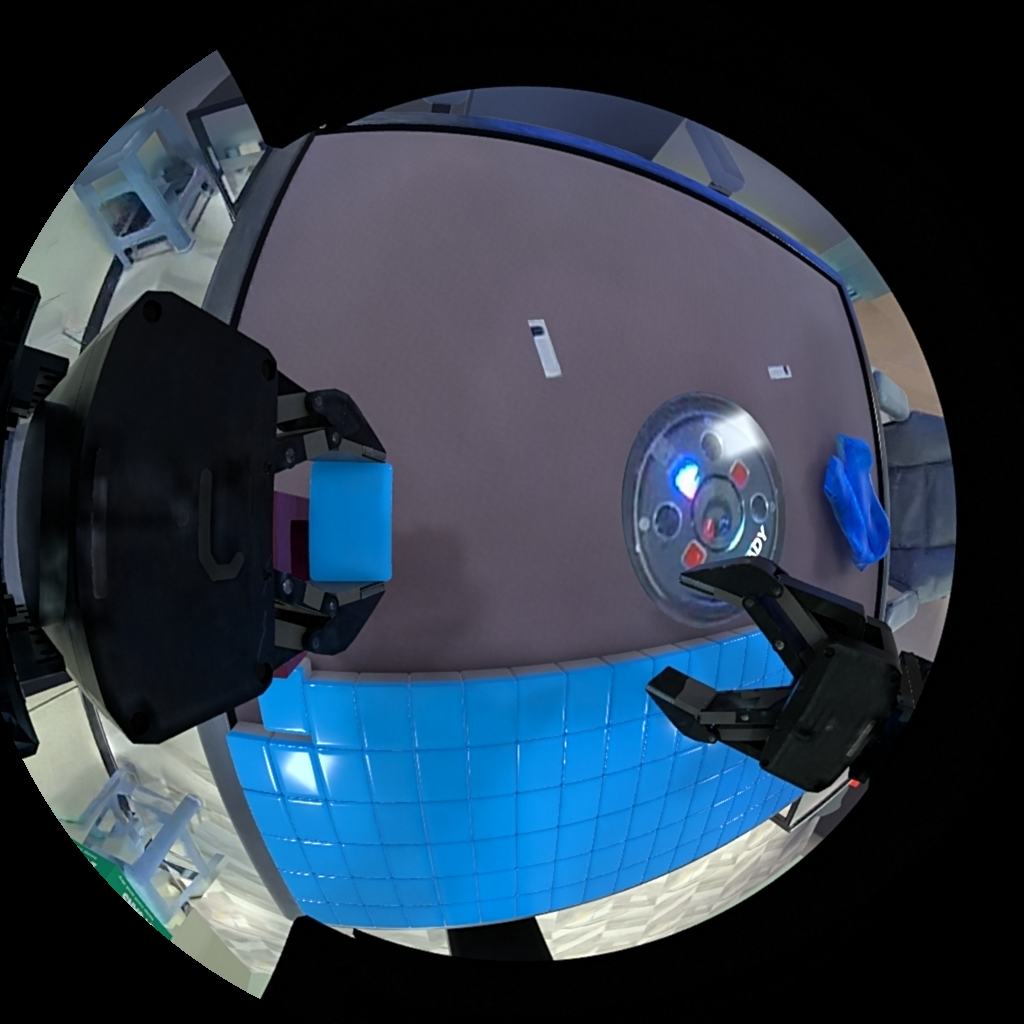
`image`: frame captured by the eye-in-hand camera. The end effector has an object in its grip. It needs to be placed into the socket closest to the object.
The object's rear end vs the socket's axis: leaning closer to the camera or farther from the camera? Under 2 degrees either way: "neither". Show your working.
If it were straight, the object would be seen about 74° from end-on
It's seen about 80° from end-on
Its rear end leans 80 - 74 = 6° farther from the camera, so its leading end points closer to the camera
Final answer: farther
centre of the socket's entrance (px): (301, 577)
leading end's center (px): (313, 521)
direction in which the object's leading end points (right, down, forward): [-0.94, -0.02, -0.35]
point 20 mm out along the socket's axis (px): (341, 578)
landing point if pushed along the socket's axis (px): (299, 520)
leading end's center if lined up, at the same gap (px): (315, 577)
